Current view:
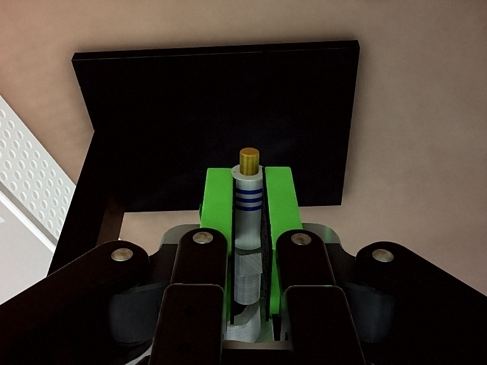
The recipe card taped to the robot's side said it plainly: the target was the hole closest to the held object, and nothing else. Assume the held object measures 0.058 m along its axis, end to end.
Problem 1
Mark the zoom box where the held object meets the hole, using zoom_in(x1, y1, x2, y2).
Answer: zoom_in(190, 210, 310, 330)
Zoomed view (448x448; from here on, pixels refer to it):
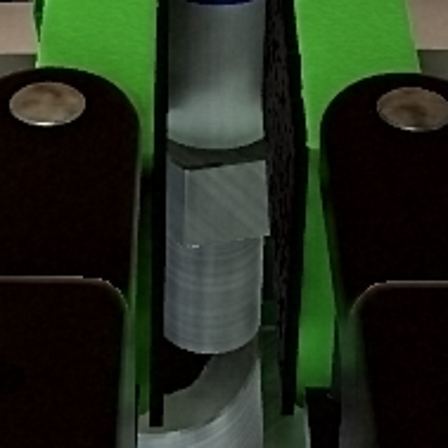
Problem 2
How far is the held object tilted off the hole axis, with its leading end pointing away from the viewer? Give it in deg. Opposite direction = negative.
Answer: -14
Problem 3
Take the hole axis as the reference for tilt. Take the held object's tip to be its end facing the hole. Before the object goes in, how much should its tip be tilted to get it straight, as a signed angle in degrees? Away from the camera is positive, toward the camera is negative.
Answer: +14°
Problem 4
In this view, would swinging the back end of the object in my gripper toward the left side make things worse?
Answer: No
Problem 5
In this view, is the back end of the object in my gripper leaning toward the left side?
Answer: No
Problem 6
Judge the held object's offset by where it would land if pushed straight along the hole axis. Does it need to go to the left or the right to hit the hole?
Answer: left
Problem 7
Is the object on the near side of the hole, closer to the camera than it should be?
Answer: Yes
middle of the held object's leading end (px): [208, 321]
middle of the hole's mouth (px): [157, 346]
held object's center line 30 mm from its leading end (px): [214, 64]
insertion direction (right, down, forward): [0.05, 0.73, 0.69]
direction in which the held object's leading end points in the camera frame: [-0.02, 0.88, 0.48]
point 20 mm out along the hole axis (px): [142, 223]
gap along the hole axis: 4.4 mm
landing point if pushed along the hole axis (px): [210, 347]
